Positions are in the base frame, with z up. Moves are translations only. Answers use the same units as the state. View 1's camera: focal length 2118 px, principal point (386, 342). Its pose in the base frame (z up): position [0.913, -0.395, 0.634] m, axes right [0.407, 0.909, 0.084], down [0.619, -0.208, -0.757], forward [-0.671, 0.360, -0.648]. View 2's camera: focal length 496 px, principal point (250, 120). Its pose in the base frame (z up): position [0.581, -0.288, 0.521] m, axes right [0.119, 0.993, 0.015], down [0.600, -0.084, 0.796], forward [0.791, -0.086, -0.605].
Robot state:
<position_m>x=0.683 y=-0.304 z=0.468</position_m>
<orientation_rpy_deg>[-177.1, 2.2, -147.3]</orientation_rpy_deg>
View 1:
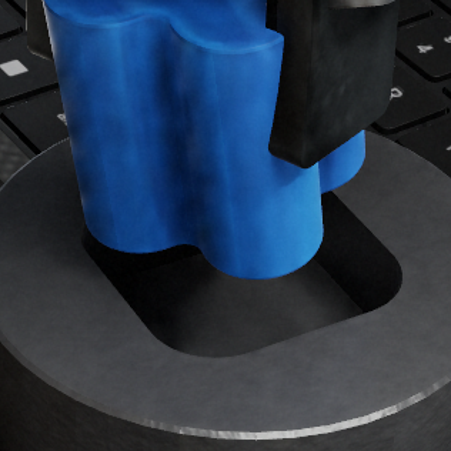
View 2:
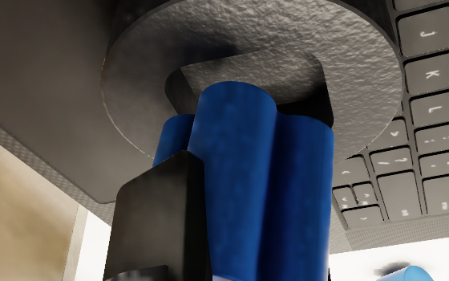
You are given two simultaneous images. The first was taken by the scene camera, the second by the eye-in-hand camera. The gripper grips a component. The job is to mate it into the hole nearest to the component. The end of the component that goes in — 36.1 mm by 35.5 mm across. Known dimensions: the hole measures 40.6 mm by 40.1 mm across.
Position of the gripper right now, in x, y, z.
x=0.683 y=-0.304 z=0.468
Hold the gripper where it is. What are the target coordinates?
x=0.683 y=-0.304 z=0.468
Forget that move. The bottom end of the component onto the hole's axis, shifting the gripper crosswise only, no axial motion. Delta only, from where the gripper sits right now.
x=0.003 y=0.001 z=0.000
